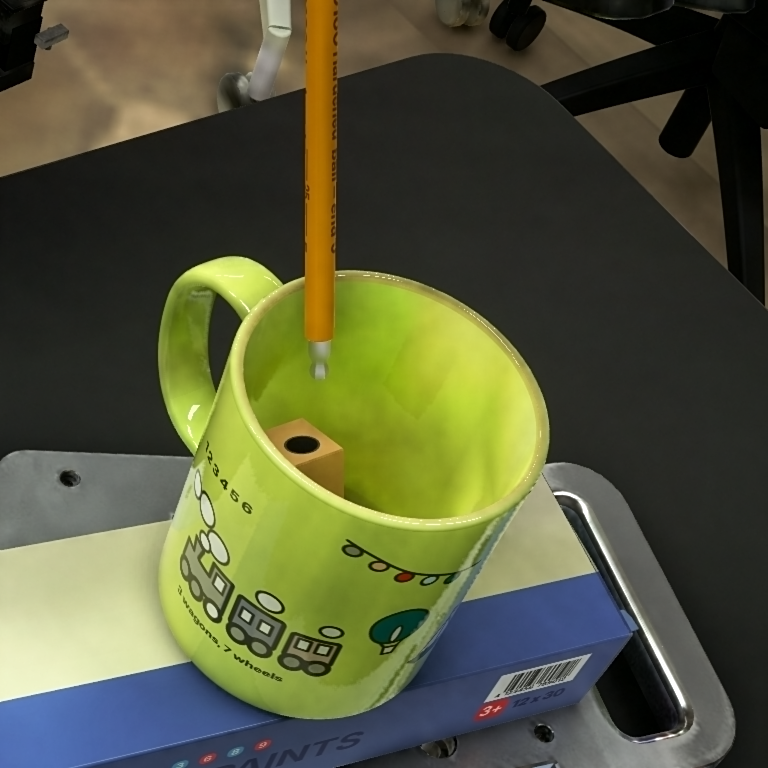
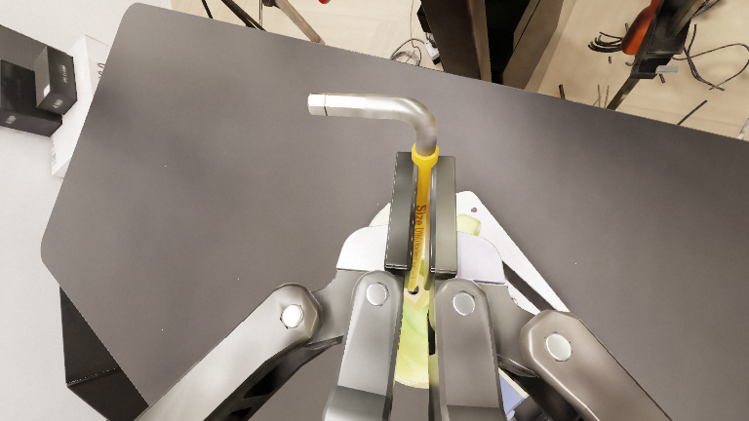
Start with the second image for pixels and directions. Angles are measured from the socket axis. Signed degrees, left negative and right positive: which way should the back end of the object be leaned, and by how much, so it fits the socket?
-6°
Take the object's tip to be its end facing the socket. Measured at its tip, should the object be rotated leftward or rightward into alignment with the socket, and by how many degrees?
Rightward, 6°
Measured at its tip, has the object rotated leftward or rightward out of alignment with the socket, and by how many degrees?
Leftward, 6°
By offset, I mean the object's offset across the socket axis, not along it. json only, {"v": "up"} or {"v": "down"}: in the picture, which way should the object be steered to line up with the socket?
{"v": "up"}
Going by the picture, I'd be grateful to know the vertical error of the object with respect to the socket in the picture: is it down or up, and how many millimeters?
Down, 5 mm
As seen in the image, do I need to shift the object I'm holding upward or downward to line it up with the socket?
upward
